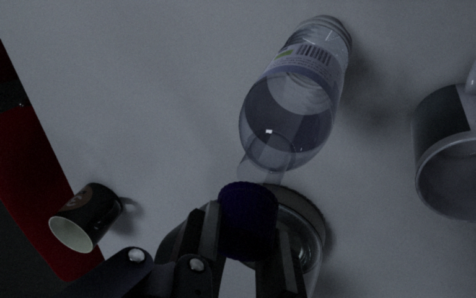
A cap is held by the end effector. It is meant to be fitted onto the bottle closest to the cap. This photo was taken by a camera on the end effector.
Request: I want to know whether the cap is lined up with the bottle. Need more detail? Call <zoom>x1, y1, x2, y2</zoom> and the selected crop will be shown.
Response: <zoom>170, 98, 370, 298</zoom>
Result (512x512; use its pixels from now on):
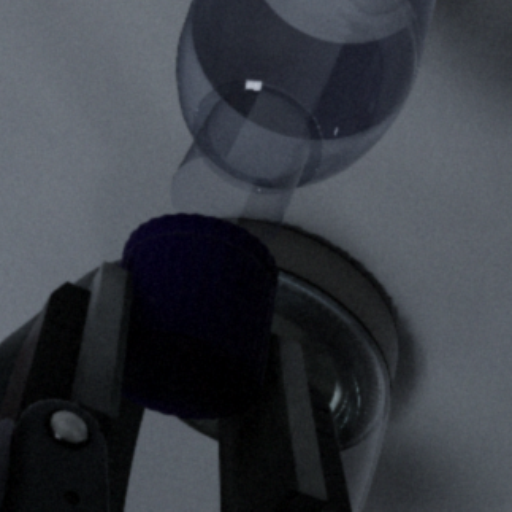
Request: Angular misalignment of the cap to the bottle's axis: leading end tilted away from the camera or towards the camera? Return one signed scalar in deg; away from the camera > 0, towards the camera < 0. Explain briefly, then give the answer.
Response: If it were straight, the cap would be seen about 47° from end-on
It's seen about 54° from end-on
Its rear end leans 54 - 47 = 7° away from the camera, so its leading end points towards the camera
Final answer: -7
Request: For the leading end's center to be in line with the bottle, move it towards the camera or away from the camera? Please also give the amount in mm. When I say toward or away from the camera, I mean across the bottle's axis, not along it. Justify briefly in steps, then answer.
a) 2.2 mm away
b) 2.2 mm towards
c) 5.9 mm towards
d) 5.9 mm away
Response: Leading end at [201, 262], bottle at [255, 141]
Gap along the axis ≈ 43.1 mm
Pushed straight on, it lands at [260, 135]
Its miss has a component of 7.7 px towards the camera
Scale that way ≈ 3.43 px/mm
Offset = 7.7 / 3.43 = 2.2 mm
Final answer: a
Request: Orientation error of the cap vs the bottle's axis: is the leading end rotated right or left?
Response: left
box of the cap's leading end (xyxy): [125, 210, 279, 307]
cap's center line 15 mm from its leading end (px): [186, 329]
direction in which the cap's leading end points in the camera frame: [0.20, -0.70, 0.69]
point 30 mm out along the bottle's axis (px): [216, 224]
